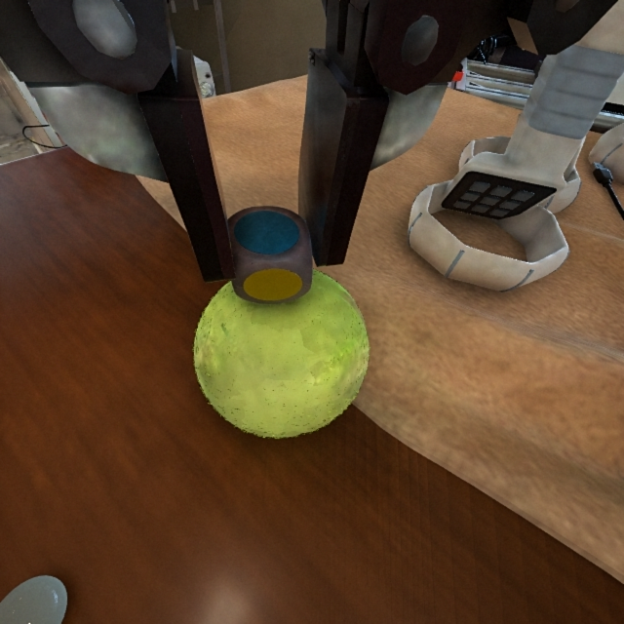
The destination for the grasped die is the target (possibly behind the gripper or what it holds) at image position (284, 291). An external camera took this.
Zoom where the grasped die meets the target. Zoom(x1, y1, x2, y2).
zoom(180, 170, 350, 340)
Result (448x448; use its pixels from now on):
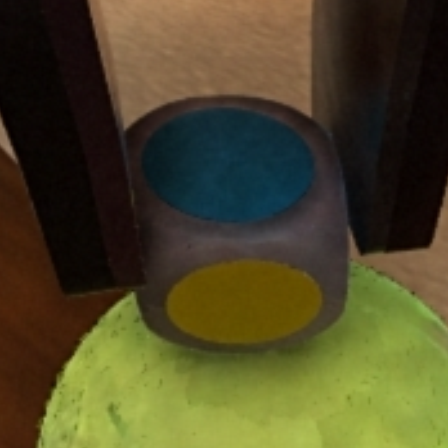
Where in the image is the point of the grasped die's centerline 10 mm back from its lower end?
[237, 225]
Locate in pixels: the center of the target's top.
[274, 320]
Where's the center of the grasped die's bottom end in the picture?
[239, 284]
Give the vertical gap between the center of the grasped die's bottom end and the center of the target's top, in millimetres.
3.1
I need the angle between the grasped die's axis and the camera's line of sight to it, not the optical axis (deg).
36
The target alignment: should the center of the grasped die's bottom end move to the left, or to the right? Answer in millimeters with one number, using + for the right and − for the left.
3.8
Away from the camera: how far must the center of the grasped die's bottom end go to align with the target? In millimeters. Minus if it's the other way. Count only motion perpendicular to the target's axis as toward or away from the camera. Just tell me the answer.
-2.7
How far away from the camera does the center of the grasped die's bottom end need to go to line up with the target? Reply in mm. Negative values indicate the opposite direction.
-2.7
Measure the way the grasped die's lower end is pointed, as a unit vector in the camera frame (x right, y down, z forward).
[-0.10, 0.49, 0.86]
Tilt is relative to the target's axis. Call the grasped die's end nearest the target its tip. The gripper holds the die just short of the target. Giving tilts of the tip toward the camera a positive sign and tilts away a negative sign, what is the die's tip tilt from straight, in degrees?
-8°
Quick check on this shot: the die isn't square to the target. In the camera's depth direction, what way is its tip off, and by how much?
Away from the camera, 8°
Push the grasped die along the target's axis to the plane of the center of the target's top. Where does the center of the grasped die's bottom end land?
[240, 303]
